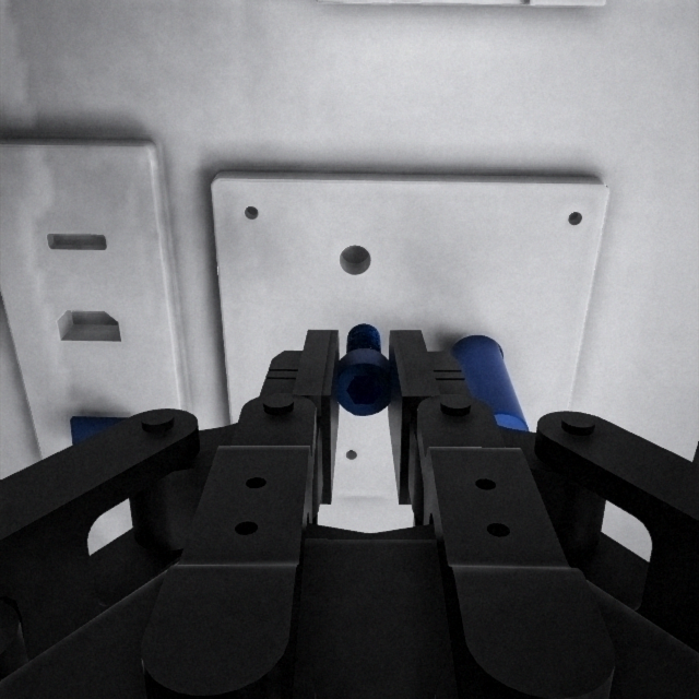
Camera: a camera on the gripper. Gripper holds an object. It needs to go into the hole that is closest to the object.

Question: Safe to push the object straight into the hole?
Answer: Not yet. Swing the object's tail end 4.6° further from the camera, pivoting on its leading end. Shift the object 2 mm to the left and 7 mm nearer to the camera. Then push it straight in.
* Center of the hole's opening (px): (355,260)
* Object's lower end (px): (363,338)
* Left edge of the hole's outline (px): (339,260)
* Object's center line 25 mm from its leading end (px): (364,383)
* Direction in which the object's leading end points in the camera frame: [0.01, -0.40, 0.92]
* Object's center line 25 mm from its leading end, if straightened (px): (364,391)
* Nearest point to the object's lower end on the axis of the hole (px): (354,313)
